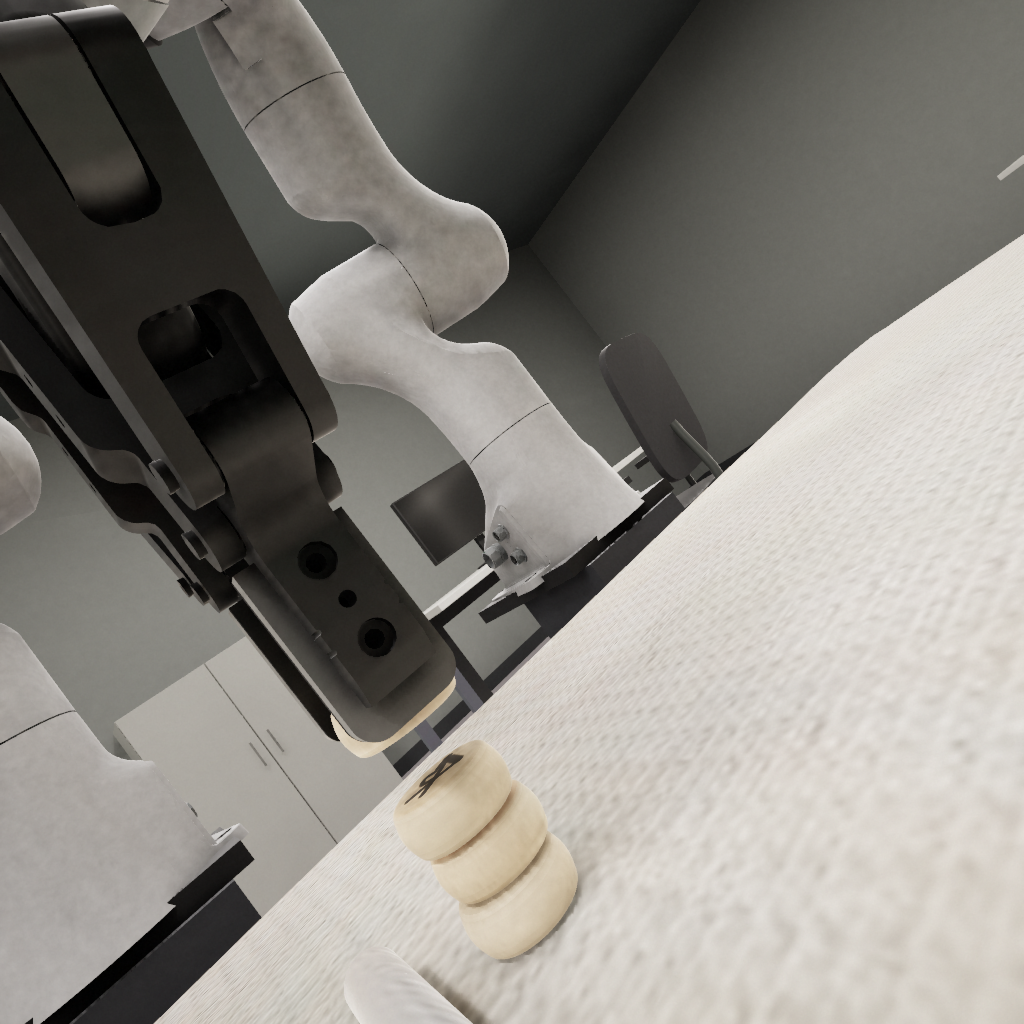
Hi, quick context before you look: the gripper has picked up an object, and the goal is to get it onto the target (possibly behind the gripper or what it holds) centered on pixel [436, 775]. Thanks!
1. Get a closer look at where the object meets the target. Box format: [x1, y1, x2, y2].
[330, 630, 590, 890]
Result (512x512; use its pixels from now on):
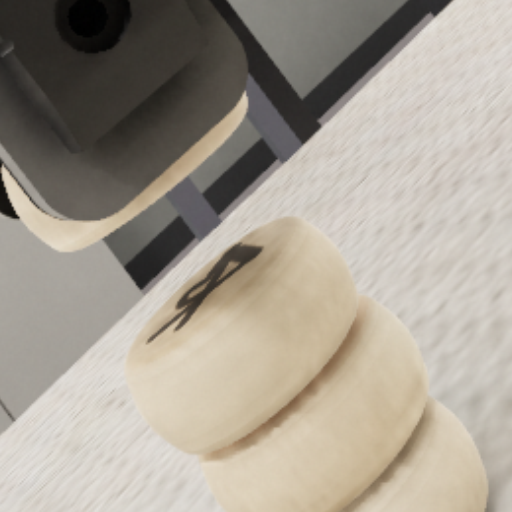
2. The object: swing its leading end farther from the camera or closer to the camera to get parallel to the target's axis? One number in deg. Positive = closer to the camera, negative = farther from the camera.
0
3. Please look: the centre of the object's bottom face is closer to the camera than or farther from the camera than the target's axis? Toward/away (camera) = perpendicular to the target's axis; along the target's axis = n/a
closer
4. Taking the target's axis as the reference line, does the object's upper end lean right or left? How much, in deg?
1 degree right
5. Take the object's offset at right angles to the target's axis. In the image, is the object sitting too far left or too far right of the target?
Right
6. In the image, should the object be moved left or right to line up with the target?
Left
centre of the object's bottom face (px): [159, 179]
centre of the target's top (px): [209, 286]
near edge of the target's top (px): [224, 307]
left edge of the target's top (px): [117, 366]
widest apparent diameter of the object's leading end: 246 px
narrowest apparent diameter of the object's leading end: 32 px
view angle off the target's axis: 78 degrees
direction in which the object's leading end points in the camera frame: [0.59, 0.81, -0.02]
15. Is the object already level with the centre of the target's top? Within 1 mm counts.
no
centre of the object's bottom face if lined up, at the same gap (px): [137, 189]
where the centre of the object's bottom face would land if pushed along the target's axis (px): [234, 280]
